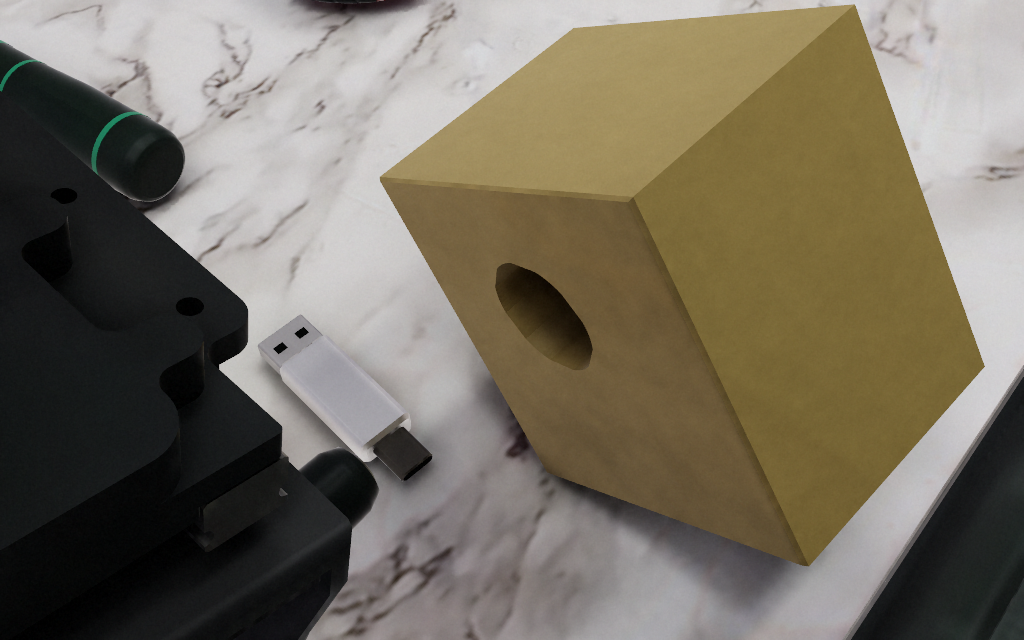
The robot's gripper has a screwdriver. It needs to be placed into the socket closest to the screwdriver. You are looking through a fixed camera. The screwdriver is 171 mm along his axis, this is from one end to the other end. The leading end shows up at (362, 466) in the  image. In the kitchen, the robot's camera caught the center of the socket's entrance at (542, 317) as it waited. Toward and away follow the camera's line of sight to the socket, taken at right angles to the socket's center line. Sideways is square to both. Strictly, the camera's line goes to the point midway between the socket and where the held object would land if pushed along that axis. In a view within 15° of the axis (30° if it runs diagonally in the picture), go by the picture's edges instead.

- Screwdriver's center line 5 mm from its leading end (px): (338, 487)
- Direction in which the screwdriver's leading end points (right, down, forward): [0.69, -0.62, 0.39]
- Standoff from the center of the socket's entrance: 41.2 mm
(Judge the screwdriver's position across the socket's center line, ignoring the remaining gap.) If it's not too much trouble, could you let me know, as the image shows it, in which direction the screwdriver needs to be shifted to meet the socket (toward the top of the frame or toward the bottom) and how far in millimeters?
Toward the bottom of the frame, 1.3 mm
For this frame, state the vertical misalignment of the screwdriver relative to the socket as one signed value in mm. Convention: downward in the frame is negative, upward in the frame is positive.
+1.3 mm
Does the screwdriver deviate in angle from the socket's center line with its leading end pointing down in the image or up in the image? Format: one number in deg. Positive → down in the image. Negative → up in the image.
-1
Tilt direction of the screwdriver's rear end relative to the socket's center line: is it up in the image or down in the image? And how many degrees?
1° down
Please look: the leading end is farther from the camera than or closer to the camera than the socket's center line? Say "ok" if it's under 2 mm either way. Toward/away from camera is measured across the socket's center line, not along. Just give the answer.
Closer
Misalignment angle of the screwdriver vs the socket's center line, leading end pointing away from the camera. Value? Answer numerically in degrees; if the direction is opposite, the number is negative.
-1
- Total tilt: 1°
